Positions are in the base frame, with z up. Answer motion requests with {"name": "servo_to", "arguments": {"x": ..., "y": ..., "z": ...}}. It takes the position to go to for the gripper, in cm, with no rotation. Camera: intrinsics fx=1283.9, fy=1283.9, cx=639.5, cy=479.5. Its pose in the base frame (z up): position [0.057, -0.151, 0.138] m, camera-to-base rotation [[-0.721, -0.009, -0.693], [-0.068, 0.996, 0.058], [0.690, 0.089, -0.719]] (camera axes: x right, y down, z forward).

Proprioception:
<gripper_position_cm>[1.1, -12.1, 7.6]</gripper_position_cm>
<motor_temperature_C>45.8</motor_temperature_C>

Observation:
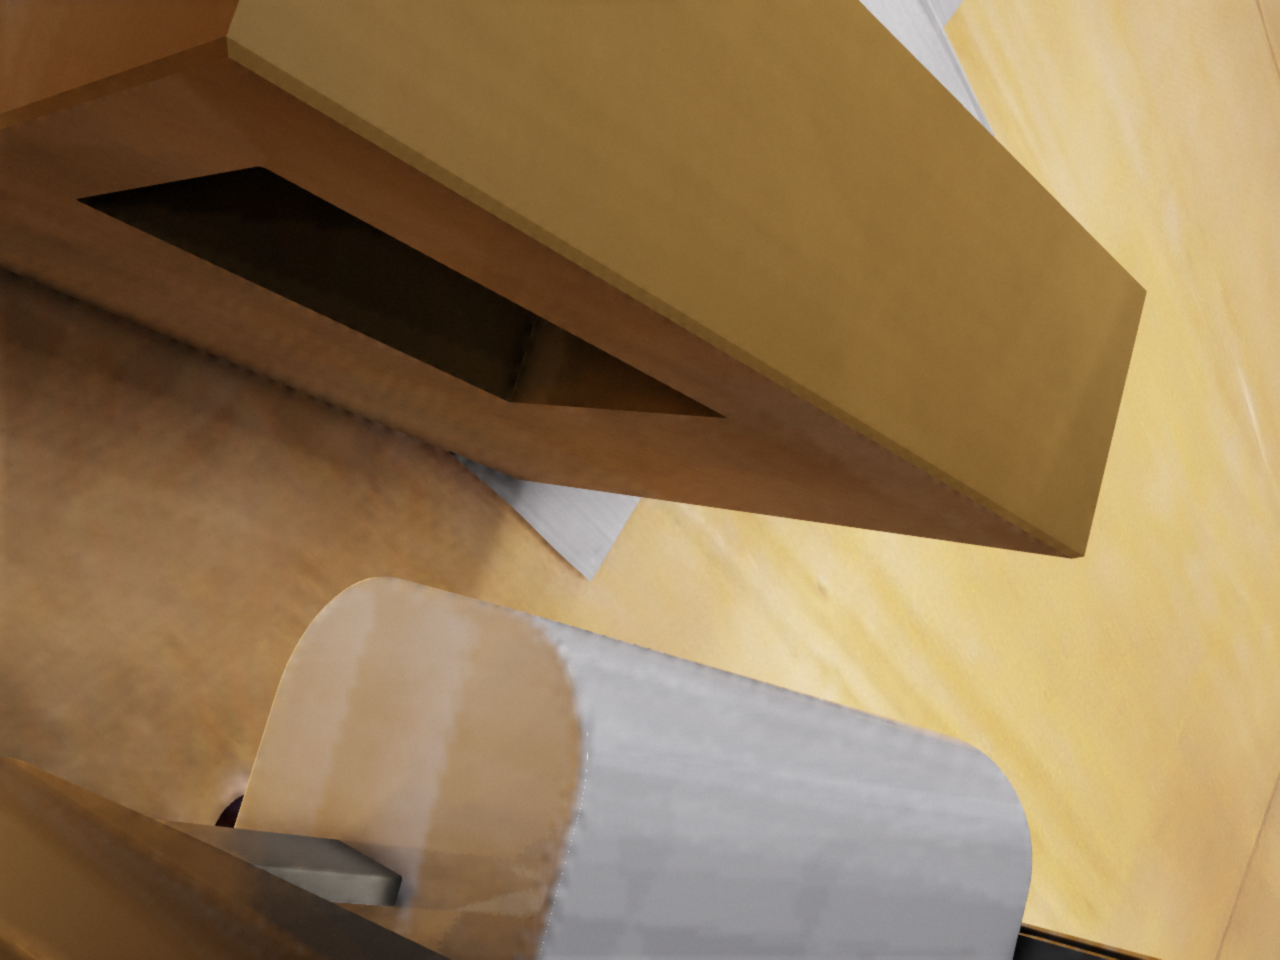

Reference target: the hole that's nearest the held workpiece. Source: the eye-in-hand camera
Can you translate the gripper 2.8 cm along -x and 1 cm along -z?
{"name": "servo_to", "arguments": {"x": -1.7, "y": -12.1, "z": 6.6}}
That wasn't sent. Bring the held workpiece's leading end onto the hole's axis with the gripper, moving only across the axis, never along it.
{"name": "servo_to", "arguments": {"x": 2.1, "y": -12.4, "z": 4.8}}
